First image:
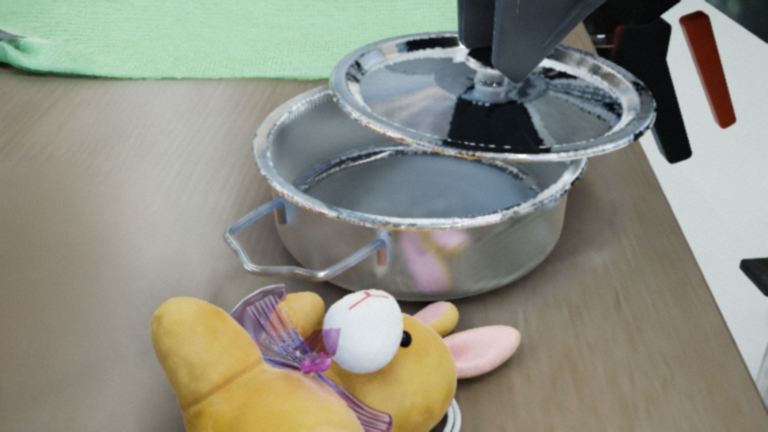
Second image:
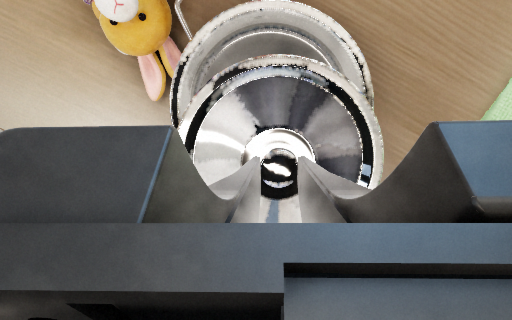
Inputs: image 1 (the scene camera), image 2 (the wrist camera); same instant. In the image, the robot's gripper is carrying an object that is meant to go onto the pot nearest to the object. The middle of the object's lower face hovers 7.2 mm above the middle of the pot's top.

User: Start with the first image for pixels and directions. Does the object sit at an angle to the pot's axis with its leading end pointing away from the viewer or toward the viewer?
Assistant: toward

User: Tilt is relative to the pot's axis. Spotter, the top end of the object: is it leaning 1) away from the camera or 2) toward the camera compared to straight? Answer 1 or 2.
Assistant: 1

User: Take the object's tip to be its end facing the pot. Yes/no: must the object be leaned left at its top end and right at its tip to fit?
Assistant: yes

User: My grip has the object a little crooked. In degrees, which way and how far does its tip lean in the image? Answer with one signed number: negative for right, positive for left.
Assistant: 3.1°

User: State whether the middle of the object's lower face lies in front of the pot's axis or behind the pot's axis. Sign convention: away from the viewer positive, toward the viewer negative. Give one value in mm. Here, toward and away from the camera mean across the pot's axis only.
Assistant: 15

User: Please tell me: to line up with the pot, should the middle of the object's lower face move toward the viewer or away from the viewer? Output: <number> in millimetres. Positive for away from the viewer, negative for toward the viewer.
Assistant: -15

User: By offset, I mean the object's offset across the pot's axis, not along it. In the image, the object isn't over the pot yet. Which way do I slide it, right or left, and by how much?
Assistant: Left, 21 mm

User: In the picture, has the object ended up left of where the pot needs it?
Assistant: No
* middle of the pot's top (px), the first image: (419, 135)
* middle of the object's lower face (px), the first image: (489, 93)
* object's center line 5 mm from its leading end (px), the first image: (491, 78)
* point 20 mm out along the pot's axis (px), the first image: (420, 72)
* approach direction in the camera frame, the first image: [0.01, 0.84, 0.54]
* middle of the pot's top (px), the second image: (271, 108)
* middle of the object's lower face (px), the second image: (277, 162)
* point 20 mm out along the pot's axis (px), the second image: (273, 109)
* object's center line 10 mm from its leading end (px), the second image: (278, 168)
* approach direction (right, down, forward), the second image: [0.01, -0.18, 0.98]
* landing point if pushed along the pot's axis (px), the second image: (276, 159)
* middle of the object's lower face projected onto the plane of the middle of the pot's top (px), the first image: (488, 115)

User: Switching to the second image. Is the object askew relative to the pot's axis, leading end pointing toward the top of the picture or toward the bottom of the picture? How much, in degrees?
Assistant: up, 3.5 degrees

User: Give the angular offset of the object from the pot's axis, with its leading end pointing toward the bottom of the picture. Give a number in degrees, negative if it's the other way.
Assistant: -3.5
